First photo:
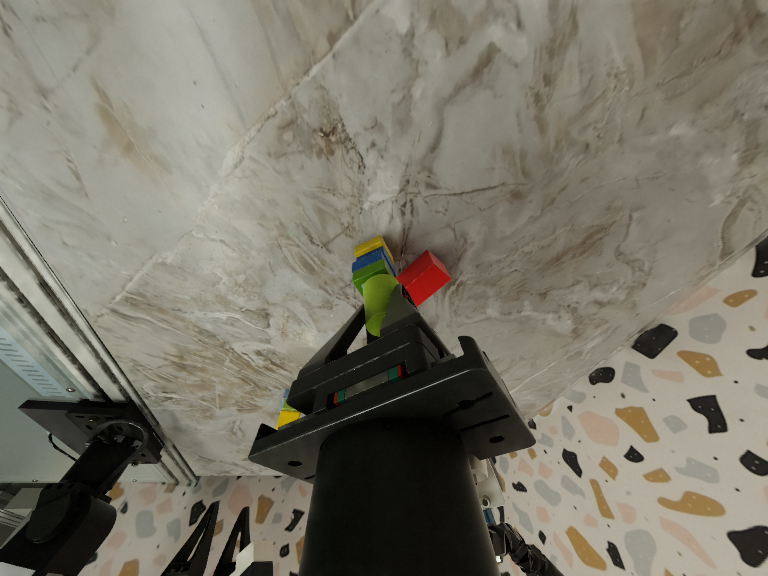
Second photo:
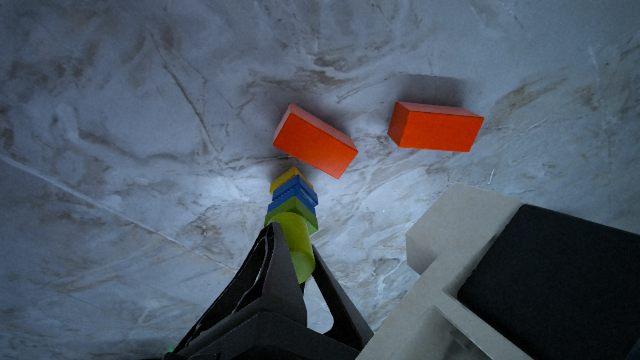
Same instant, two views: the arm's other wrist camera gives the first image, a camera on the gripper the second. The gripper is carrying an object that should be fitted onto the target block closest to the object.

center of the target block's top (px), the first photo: [375, 287]
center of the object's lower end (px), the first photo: [381, 287]
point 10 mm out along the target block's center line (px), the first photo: [376, 295]
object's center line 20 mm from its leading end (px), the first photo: [384, 306]
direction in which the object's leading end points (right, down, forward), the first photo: [-0.12, -0.68, 0.72]
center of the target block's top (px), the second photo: [291, 229]
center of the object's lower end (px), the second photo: [286, 228]
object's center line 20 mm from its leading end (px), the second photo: [288, 248]
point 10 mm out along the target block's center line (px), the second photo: [291, 239]
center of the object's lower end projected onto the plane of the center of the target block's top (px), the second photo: [286, 225]
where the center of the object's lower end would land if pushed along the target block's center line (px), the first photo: [380, 285]
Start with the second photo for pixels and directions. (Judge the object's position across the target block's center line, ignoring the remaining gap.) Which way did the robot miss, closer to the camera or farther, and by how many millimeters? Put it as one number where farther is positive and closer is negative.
-3.2 mm
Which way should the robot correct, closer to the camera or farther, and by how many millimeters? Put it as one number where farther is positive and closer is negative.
+3.2 mm
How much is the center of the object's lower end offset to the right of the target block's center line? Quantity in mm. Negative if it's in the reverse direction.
-3.3
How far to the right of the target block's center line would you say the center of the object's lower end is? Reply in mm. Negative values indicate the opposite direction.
-3.3
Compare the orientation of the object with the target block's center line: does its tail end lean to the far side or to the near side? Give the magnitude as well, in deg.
near side, 5 deg
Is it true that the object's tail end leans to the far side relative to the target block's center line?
no
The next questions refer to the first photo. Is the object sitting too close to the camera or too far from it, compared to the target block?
Too close
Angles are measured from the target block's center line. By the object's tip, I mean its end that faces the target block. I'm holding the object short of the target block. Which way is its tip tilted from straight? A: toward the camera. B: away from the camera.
A
